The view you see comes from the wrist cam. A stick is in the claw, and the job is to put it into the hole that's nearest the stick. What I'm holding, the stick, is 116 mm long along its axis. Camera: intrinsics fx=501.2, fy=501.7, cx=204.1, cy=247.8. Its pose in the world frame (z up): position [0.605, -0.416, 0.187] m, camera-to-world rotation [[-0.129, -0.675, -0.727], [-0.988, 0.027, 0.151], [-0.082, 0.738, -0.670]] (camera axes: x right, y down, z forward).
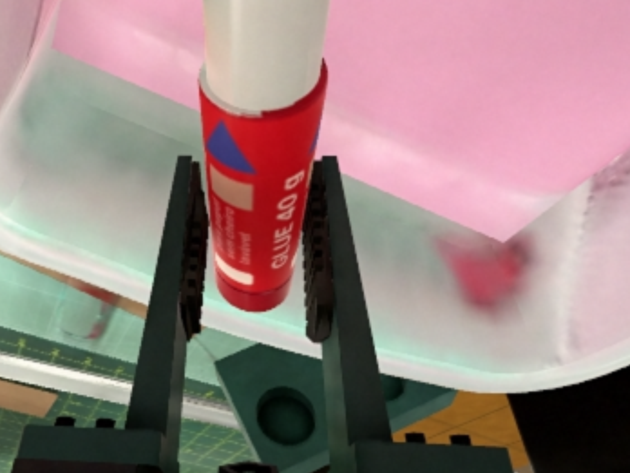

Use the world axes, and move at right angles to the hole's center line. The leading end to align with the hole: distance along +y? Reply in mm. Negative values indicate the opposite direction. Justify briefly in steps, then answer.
Move right ≈ 10.0 mm, along [0.00, -1.00, -0.05]
Move to the far side ≈ -5.1 mm, along [0.00, 0.05, -1.00]
y: 10.0 × -1.0 + -5.1 × 0.05 = -10.3 mm
Answer: -10.3

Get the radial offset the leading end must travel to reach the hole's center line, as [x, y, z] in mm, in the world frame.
[0.0, -10.2, 4.6]

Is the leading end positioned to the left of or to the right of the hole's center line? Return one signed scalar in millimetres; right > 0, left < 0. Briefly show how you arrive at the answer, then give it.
Leading end at (252, 277), hole at (285, 414)
Gap along the axis ≈ 103.4 mm
Pushed straight in, it lands at (264, 405)
Its miss has a component of 19.9 px left
Scale that way ≈ 1.99 px/mm
Offset = 19.9 / 1.99 = 10.0 mm
Answer: -10.0

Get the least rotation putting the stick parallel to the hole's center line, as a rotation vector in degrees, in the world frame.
[0, 9, 2]

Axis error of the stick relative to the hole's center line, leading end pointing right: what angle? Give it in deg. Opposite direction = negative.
-1

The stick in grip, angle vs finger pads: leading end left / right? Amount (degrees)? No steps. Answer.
right, 3°

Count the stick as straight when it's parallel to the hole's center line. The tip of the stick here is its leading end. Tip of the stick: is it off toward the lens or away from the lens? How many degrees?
Away from the lens, 9°

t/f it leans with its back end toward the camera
true

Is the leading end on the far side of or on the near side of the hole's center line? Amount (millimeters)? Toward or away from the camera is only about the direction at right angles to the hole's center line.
far side, 5.1 mm

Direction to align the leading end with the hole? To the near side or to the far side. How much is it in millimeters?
near side, 5.1 mm

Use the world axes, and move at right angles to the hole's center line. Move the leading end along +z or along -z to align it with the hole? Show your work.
Move right ≈ 10.0 mm, along [0.00, -1.00, -0.05]
Move to the far side ≈ -5.1 mm, along [0.00, 0.05, -1.00]
z: 10.0 × -0.05 + -5.1 × -1.0 = 4.6 mm
Answer: +z
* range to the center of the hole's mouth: 26.8 cm
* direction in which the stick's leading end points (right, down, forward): [0.11, 0.55, 0.83]
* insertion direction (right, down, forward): [0.13, 0.67, 0.73]
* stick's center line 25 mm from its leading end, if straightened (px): (248, 229)
